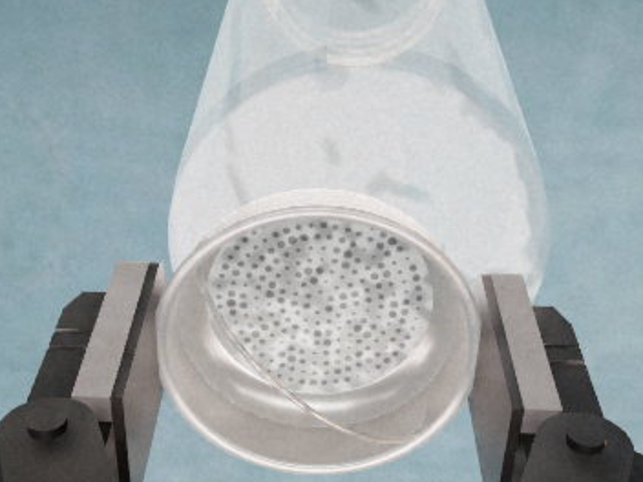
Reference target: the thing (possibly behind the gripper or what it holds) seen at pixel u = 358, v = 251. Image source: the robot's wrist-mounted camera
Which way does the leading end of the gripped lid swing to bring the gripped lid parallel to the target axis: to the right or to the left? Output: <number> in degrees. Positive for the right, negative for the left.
1

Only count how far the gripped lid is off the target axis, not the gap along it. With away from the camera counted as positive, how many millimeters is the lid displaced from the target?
4 mm

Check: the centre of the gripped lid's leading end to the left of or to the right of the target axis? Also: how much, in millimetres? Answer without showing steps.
7 mm left

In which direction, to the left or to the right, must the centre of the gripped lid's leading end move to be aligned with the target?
Right

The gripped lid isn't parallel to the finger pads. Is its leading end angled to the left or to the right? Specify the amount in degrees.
0°
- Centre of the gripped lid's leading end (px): (319, 301)
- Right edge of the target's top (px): (551, 254)
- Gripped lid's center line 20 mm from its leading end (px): (317, 372)
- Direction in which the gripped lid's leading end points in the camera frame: [-0.01, -0.57, 0.82]
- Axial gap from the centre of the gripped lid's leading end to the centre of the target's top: 10 mm
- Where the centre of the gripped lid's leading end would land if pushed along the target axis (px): (320, 271)
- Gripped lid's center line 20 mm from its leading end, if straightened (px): (316, 373)
